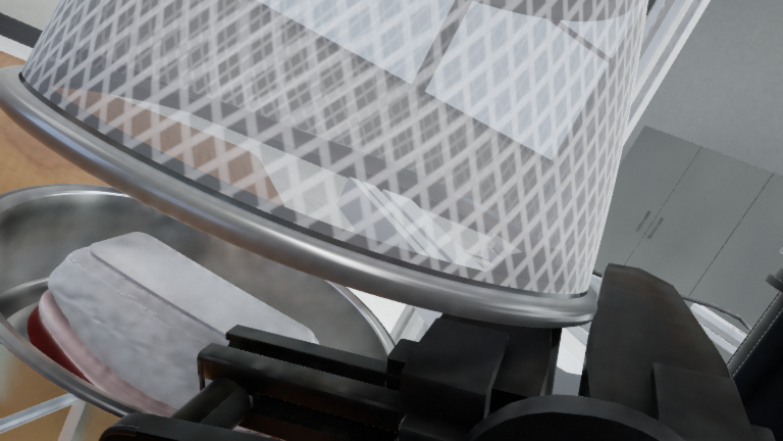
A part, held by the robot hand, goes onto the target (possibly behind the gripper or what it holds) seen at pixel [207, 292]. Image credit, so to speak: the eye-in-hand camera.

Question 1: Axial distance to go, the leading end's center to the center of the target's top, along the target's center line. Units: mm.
32 mm

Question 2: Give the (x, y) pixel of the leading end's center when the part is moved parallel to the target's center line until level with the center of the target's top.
[257, 325]

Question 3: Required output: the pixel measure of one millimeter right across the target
4.8

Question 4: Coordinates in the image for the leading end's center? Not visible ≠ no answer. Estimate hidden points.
[324, 193]

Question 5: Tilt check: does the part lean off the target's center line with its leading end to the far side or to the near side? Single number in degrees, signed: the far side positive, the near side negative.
-4

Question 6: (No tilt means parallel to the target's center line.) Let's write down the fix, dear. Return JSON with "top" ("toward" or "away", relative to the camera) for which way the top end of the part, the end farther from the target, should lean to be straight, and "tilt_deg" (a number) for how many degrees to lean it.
{"top": "toward", "tilt_deg": 4}

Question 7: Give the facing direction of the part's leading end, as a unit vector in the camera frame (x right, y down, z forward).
[-0.37, 0.91, 0.17]

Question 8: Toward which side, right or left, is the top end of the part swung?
left

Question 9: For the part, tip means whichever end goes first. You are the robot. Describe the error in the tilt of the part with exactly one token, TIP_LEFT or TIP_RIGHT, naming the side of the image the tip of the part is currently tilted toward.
TIP_RIGHT

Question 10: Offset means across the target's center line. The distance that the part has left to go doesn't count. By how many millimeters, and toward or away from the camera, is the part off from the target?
5 mm toward the camera.

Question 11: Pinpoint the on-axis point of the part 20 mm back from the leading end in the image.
[360, 97]

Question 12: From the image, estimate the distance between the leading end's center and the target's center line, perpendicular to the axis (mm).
13

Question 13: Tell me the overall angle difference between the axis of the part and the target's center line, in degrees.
7
